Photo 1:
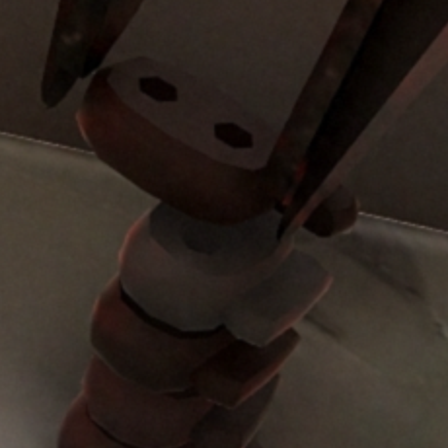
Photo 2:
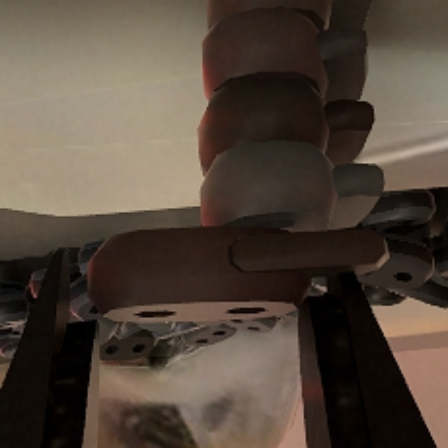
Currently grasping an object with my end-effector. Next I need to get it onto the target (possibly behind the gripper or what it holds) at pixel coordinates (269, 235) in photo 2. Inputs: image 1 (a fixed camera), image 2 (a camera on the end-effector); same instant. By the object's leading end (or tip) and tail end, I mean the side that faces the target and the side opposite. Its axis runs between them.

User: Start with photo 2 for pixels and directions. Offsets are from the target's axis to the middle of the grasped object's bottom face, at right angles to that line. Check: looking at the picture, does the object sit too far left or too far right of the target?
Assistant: Too far left
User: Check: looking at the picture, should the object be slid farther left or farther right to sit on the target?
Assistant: Farther right
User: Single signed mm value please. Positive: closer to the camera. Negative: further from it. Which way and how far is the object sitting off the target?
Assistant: 3.1
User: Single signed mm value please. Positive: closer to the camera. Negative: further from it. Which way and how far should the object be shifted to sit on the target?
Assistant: -3.1
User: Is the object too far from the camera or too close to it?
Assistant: Too close to the camera, by 3.1 mm.
